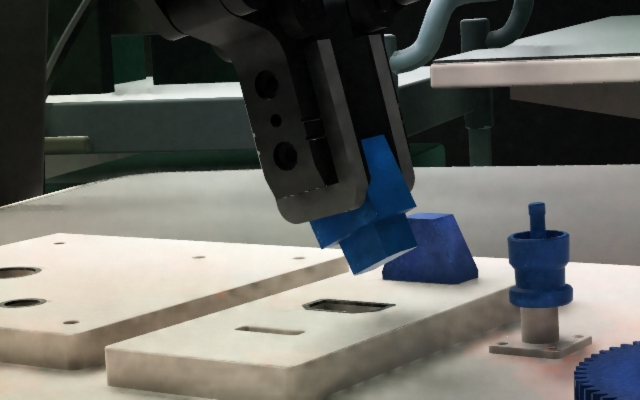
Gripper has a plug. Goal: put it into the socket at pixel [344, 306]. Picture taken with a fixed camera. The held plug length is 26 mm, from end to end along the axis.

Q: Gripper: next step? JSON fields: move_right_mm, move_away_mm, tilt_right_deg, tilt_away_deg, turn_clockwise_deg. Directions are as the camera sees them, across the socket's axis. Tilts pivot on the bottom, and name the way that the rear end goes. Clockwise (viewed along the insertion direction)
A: {"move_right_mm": -9.3, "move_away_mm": 9.4, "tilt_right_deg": 20, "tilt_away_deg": -15, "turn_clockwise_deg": 0}
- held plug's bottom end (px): (383, 262)
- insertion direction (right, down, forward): [0.05, 0.99, 0.13]
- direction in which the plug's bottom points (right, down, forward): [0.39, 0.91, -0.13]
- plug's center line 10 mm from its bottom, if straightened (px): (380, 218)
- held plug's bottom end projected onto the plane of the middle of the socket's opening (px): (385, 312)
